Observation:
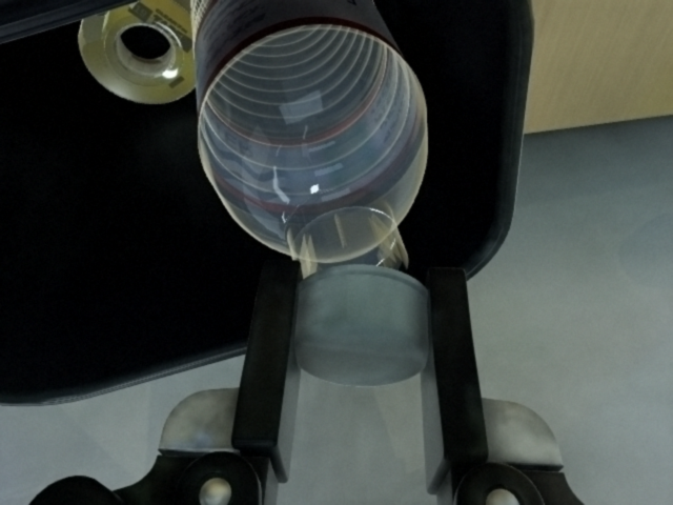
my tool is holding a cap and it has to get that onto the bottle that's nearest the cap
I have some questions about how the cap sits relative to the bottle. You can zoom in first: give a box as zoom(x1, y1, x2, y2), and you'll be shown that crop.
zoom(260, 200, 480, 420)
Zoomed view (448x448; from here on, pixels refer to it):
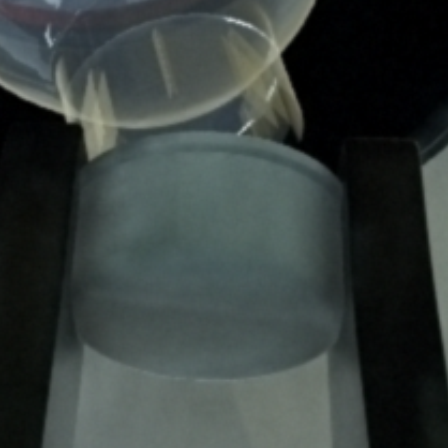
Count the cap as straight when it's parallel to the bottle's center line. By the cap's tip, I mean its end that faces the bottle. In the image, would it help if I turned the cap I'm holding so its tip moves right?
No
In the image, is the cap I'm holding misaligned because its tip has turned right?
Yes
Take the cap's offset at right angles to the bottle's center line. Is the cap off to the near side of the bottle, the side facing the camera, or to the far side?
near
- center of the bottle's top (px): [191, 153]
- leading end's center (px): [207, 215]
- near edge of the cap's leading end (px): [183, 129]
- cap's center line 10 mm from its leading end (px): [204, 304]
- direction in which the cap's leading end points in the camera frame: [0.06, -0.79, 0.61]
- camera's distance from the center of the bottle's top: 11.3 cm
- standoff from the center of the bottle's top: 9.4 mm
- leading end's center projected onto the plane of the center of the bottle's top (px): [186, 143]
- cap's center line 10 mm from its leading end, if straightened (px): [231, 301]
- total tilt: 15°
